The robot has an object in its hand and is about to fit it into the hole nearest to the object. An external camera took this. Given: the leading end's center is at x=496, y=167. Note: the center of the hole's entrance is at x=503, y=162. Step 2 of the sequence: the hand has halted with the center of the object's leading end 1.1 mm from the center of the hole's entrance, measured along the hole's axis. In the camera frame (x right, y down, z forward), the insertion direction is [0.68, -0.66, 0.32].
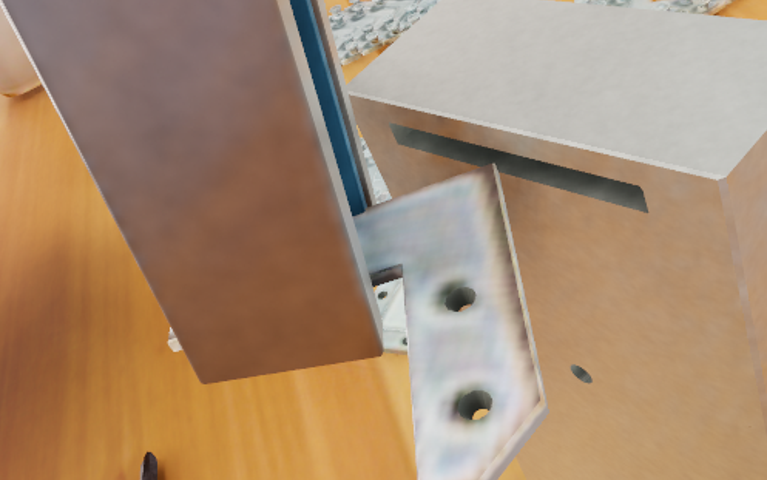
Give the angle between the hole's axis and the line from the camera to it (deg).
59
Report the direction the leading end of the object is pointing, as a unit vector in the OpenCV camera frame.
[0.65, -0.69, 0.31]
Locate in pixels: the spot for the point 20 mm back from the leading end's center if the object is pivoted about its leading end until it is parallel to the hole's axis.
x=390, y=274
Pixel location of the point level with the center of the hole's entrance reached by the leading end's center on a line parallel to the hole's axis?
x=501, y=161
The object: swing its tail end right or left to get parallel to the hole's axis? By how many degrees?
2° left
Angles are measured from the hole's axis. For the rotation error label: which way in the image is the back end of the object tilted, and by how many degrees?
Right, 2°
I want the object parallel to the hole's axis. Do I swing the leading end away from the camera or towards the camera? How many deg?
0°
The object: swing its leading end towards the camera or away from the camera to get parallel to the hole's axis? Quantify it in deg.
0°
